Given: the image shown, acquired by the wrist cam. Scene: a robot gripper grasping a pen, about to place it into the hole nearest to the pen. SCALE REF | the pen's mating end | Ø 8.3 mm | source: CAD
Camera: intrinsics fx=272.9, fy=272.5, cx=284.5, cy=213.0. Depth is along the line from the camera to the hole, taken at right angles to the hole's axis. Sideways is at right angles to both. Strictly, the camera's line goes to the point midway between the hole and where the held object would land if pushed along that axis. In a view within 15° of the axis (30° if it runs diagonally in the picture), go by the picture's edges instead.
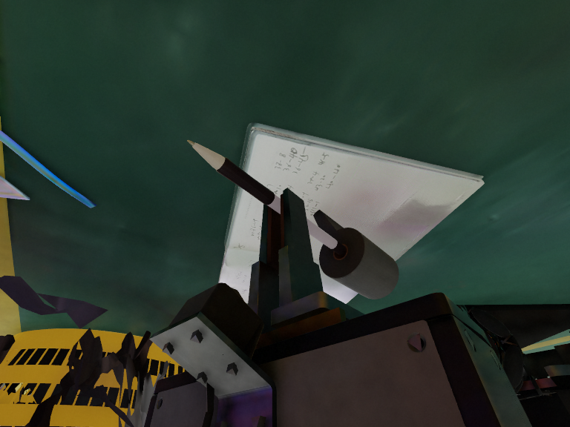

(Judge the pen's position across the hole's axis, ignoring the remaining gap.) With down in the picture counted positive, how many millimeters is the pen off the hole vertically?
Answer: -1.5 mm
